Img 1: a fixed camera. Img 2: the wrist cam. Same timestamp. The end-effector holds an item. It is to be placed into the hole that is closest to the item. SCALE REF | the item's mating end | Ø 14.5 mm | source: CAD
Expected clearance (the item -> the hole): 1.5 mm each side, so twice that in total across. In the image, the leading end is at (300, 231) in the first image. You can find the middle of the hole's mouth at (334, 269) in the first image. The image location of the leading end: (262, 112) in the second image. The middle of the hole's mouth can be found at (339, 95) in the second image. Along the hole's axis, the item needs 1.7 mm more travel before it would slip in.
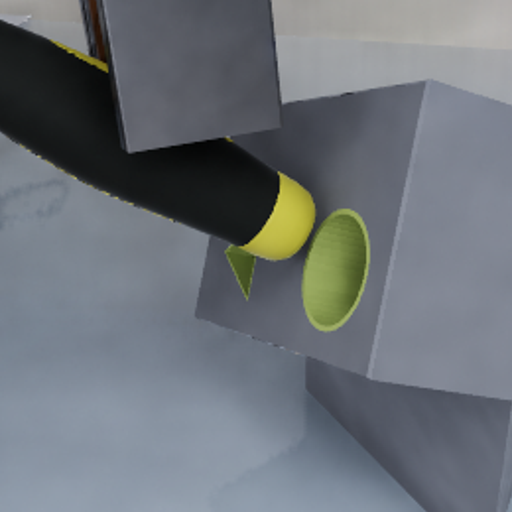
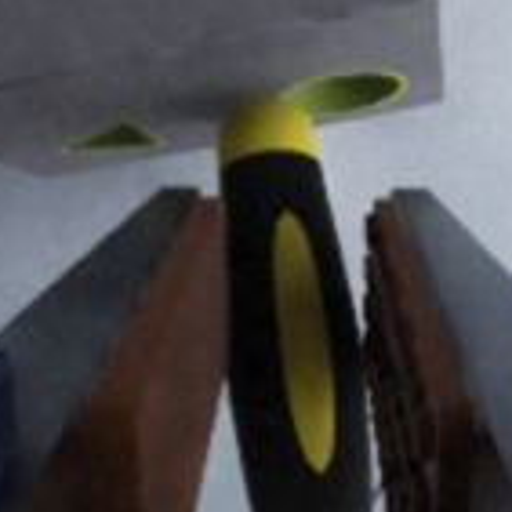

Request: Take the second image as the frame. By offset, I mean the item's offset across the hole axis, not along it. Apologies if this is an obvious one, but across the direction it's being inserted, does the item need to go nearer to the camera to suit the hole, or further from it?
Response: further
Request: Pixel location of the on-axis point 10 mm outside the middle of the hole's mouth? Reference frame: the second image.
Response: (350, 165)
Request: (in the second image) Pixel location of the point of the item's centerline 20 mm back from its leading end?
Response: (280, 249)
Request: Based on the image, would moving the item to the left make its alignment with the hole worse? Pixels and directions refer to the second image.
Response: Yes
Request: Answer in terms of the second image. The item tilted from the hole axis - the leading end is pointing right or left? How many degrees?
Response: 1° right
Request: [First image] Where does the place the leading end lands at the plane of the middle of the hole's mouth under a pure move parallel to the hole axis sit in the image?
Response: (309, 233)
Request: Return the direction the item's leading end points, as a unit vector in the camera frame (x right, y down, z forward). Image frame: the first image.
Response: [0.81, 0.38, 0.45]
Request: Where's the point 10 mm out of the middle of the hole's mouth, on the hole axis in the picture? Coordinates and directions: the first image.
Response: (277, 258)
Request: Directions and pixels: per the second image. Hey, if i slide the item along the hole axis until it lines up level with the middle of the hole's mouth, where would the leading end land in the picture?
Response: (261, 99)
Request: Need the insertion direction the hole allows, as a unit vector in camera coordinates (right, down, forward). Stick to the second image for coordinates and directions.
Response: [-0.15, -0.98, 0.12]
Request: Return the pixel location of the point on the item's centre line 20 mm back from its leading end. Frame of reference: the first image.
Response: (197, 177)
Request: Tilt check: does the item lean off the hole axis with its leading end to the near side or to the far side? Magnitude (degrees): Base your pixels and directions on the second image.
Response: 14° to the far side
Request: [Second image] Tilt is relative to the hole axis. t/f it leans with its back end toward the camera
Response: true
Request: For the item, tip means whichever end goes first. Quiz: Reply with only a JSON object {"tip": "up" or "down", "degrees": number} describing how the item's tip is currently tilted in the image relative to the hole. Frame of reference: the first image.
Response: {"tip": "down", "degrees": 14}
